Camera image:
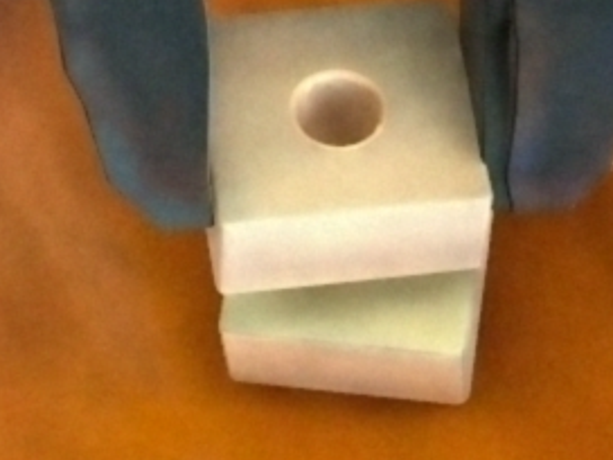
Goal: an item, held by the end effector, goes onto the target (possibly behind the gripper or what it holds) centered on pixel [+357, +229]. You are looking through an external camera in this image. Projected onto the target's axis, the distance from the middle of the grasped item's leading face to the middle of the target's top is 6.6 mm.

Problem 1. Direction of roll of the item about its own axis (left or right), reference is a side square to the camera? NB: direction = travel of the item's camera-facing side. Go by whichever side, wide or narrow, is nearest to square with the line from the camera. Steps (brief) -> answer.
Across its leading end, its midline runs from x=199, y=192 to x=462, y=166
Square to the camera, that would run from x=198, y=168 to x=463, y=190
So it's rolled about 13° right
Answer: right
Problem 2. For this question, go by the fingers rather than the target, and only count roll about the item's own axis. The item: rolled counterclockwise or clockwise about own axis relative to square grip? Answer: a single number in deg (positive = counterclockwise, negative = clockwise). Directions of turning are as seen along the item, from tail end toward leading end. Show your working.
Across its leading end, its midline runs from x=199, y=192 to x=462, y=166
Square in the fingers, that would run from x=198, y=188 to x=462, y=171
So it's rolled about 3° counterclockwise
Answer: 3
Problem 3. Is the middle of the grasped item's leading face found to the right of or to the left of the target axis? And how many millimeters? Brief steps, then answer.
Leading end at x=331, y=179, target at x=357, y=229
Gap along the axis ≈ 6.6 mm
Pushed straight on, it lands at x=334, y=203
Its miss has a component of 20.4 px left
Scale that way ≈ 8.41 px/mm
Offset = 20.4 / 8.41 = 2.4 mm
Answer: 2.4 mm left
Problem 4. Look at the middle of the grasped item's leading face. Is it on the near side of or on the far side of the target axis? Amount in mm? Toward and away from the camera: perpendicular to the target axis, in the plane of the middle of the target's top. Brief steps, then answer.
Leading end at x=331, y=179, target at x=357, y=229
Gap along the axis ≈ 6.6 mm
Pushed straight on, it lands at x=334, y=203
Its miss has a component of 28.2 px to the far side
Scale that way ≈ 7.61 px/mm
Offset = 28.2 / 7.61 = 3.7 mm
Answer: 3.7 mm to the far side
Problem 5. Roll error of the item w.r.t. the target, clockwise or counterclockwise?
counterclockwise
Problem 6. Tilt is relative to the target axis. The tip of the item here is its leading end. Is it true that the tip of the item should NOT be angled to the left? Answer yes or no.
yes
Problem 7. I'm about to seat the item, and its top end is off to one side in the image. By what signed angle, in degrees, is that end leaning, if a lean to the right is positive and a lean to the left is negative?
7°
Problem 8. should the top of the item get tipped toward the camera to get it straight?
yes
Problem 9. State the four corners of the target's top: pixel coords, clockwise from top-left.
x=252, y=104, x=497, y=128, x=466, y=359, x=215, y=332
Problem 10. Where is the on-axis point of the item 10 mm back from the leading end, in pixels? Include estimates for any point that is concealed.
x=335, y=130
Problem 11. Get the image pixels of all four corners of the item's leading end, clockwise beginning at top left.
x=183, y=91, x=440, y=66, x=484, y=270, x=216, y=298
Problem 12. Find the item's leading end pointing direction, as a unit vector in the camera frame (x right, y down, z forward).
[-0.06, 0.56, 0.83]
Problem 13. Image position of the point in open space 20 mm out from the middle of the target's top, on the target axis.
x=349, y=155
